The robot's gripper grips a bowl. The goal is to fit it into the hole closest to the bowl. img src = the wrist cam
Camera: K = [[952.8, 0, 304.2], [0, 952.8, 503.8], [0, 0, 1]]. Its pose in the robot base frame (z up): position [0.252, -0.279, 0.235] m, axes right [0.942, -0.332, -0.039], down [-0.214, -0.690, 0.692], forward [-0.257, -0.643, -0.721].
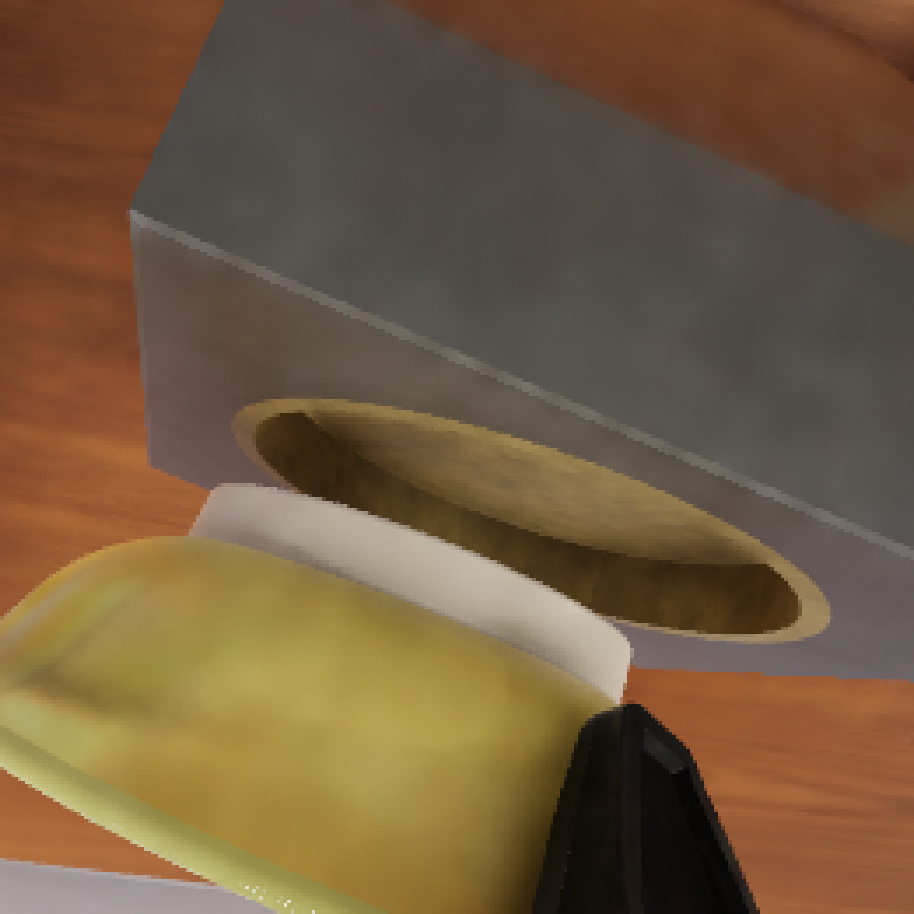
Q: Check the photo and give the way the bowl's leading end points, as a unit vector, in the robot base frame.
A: [0.50, 0.39, -0.77]
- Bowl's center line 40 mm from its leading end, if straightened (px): [322, 821]
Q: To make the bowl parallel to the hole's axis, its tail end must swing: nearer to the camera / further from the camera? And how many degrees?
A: Nearer, 1 degree
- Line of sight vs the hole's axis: 77 degrees
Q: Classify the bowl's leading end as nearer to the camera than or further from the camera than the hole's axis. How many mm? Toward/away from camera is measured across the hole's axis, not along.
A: Hard to tell from this view: probably between 13.0 mm nearer and 3.0 mm nearer. I'd look again from closer, or from another side.
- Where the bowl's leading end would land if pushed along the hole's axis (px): [439, 502]
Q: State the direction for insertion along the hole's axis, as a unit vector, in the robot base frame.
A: [0.49, 0.39, -0.78]
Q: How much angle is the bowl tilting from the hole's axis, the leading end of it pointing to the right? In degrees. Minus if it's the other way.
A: 1
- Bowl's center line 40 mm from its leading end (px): [320, 820]
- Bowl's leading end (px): [413, 572]
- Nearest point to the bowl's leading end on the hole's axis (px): [480, 604]
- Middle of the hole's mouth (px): [504, 534]
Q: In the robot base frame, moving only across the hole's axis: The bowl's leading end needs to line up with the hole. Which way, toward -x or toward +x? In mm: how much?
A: +x, 8.4 mm
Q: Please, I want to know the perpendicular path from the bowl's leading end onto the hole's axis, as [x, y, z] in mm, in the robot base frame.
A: [8.4, -10.2, 0.2]
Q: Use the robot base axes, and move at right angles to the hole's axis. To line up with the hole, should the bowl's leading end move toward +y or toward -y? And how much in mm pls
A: -y, 10.2 mm
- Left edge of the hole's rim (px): [255, 447]
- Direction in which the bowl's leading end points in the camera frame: [0.37, -0.91, 0.18]
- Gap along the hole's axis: 12.2 mm
